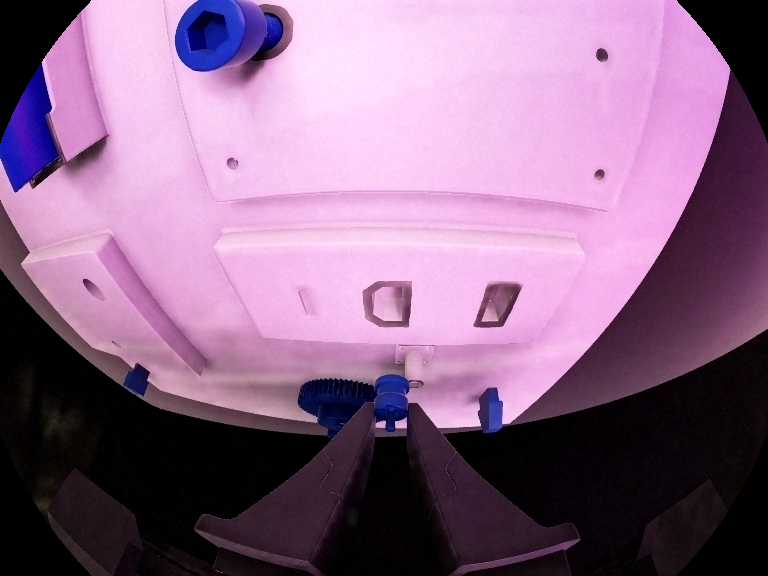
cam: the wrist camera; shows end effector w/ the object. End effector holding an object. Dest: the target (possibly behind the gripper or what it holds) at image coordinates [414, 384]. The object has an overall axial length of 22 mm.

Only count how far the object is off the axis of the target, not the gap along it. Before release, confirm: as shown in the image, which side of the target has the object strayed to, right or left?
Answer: Left
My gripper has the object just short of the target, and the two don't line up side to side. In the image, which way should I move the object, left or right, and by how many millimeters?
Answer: Right, 9.5 mm
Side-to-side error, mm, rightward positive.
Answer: -9.5 mm
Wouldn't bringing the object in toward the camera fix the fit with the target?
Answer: No
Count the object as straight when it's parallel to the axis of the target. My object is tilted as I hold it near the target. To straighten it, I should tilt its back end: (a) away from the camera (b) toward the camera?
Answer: a
